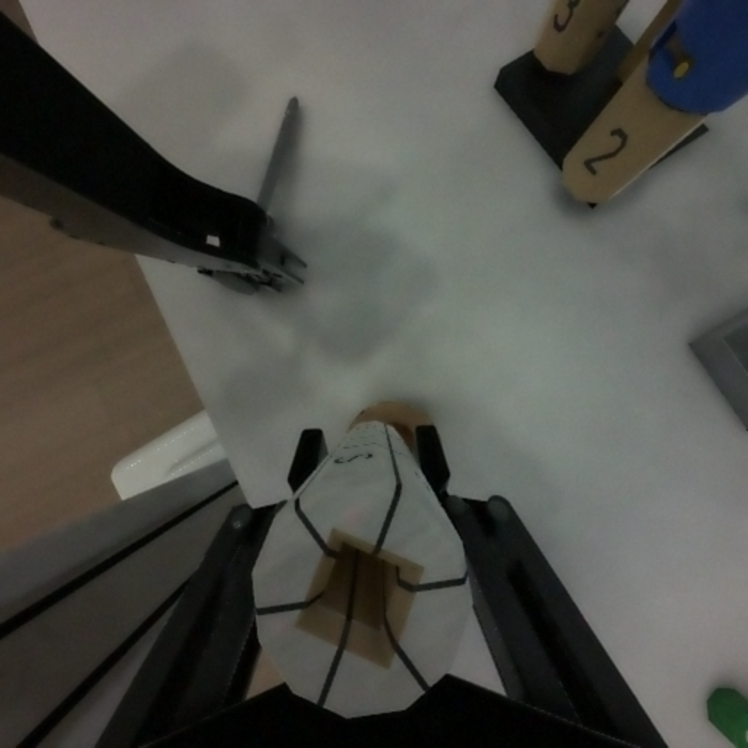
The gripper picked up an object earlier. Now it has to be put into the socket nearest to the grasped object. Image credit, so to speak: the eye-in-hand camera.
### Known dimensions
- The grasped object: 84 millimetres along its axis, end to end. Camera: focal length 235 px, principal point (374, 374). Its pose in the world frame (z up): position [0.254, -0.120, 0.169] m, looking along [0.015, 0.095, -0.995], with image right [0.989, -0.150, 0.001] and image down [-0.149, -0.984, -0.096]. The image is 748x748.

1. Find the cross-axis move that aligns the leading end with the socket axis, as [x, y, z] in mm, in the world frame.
[9.8, -6.0, 0.0]

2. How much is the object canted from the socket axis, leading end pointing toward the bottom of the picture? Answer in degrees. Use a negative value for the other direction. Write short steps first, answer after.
Leading end at (373, 450)
50 mm back along its center line: (369, 492)
If it were straight, that would be at (372, 492)
The difference has a component of 0.4 px toward the bottom of the picture
At about 3.76 px/mm, that's 0.4 / 3.76 = 0.1 mm
Its back end leans asin(0.1 / 50) = 0° that way
=> 0

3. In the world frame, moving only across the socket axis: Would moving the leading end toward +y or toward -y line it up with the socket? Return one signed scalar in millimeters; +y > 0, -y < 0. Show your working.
Move to the right ≈ 10.6 mm, along [0.99, -0.15, 0.00]
Move toward the bottom of the picture ≈ 4.5 mm, along [-0.15, -0.99, 0.00]
y: 10.6 × -0.15 + 4.5 × -0.99 = -6.0 mm
=> -6.0

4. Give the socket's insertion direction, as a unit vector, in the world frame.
[0.00, 0.00, -1.00]

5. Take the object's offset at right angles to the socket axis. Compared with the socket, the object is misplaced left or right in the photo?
Left

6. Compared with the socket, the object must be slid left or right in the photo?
Right

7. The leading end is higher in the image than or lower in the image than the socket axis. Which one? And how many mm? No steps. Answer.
Higher, 4.5 mm

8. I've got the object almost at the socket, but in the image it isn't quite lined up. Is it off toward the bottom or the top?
top

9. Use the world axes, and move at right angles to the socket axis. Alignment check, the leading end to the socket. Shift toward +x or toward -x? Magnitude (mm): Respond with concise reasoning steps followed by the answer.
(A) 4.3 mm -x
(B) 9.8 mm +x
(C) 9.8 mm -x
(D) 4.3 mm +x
Move to the right ≈ 10.6 mm, along [0.99, -0.15, 0.00]
Move toward the bottom of the picture ≈ 4.5 mm, along [-0.15, -0.99, 0.00]
x: 10.6 × 0.99 + 4.5 × -0.15 = 9.8 mm
=> B
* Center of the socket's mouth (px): (392, 452)
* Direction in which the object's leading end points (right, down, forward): [0.02, 0.09, 1.00]
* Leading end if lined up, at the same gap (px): (395, 460)
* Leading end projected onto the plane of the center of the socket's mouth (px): (373, 444)
